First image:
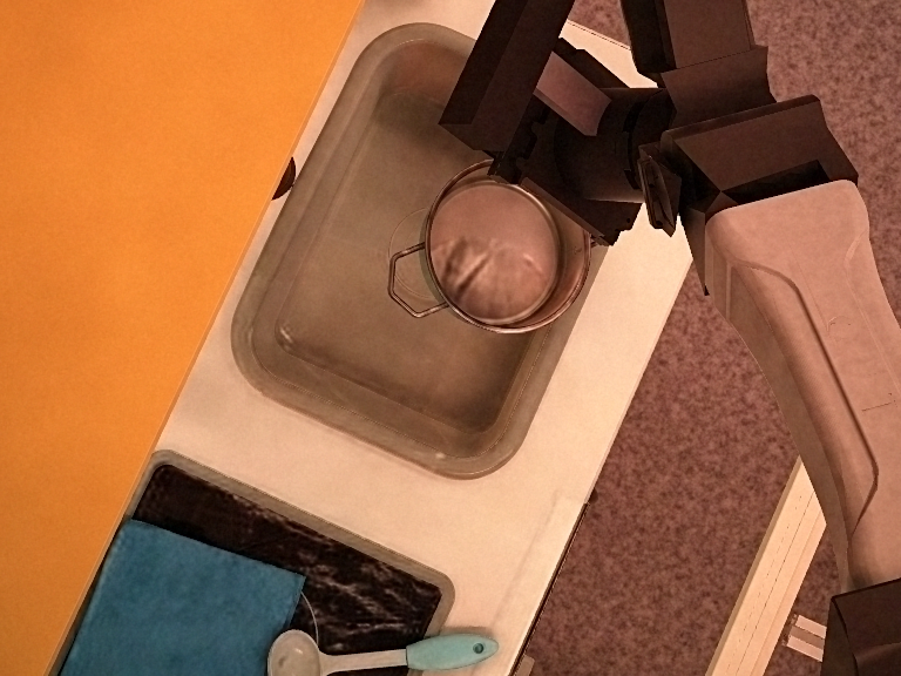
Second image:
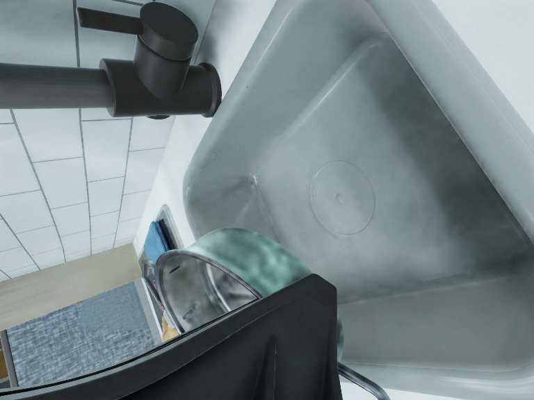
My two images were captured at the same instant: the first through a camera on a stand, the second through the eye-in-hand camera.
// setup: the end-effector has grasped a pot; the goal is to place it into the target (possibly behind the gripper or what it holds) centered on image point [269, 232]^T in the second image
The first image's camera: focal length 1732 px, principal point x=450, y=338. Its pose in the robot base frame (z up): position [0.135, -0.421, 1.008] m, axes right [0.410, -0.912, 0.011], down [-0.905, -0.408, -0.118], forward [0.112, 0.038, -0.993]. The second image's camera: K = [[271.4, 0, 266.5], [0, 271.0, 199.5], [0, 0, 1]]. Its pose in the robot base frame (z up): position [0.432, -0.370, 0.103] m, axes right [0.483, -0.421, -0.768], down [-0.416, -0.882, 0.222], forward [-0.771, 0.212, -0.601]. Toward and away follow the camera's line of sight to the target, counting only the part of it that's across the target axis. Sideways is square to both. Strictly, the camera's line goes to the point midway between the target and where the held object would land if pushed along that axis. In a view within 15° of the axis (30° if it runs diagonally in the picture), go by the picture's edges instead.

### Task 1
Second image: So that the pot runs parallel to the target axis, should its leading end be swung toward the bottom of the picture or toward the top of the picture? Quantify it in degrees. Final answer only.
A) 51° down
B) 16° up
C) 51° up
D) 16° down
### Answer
D
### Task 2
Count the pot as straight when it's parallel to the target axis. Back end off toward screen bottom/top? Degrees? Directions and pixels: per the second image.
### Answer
Toward screen bottom, 16°
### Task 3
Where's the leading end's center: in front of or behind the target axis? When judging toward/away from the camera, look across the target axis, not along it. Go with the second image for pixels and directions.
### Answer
in front
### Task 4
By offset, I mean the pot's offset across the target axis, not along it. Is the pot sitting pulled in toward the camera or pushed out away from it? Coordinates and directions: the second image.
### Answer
Pulled in toward the camera, 5.1 mm.
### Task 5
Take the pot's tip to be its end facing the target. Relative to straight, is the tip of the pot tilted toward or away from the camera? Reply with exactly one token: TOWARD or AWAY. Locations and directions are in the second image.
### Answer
AWAY
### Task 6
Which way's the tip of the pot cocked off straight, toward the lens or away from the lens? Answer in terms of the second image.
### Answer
Away
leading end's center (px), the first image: x=491, y=252
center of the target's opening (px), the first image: x=437, y=244
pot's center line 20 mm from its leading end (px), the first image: x=503, y=247
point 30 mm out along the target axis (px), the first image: x=437, y=235
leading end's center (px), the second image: x=264, y=296
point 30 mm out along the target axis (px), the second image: x=227, y=248
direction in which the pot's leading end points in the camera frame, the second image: [0.57, -0.42, 0.70]
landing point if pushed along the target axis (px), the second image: x=296, y=279
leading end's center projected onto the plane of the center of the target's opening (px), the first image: x=490, y=259
